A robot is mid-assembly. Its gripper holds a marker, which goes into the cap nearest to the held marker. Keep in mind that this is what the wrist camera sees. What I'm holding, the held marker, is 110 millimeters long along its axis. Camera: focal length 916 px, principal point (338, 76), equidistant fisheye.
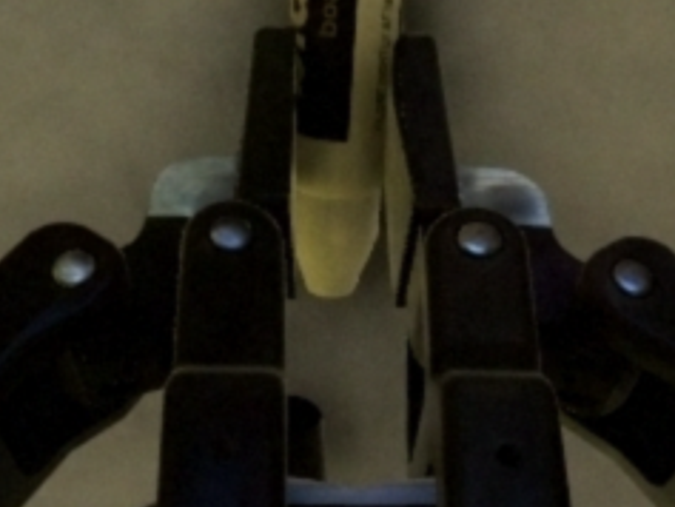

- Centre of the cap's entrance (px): (280, 417)
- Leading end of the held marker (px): (330, 286)
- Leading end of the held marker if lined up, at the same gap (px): (281, 290)
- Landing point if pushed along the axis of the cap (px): (326, 411)
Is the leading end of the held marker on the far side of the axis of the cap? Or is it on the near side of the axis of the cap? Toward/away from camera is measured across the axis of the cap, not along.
Far side
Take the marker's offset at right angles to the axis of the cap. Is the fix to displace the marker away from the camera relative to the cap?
No
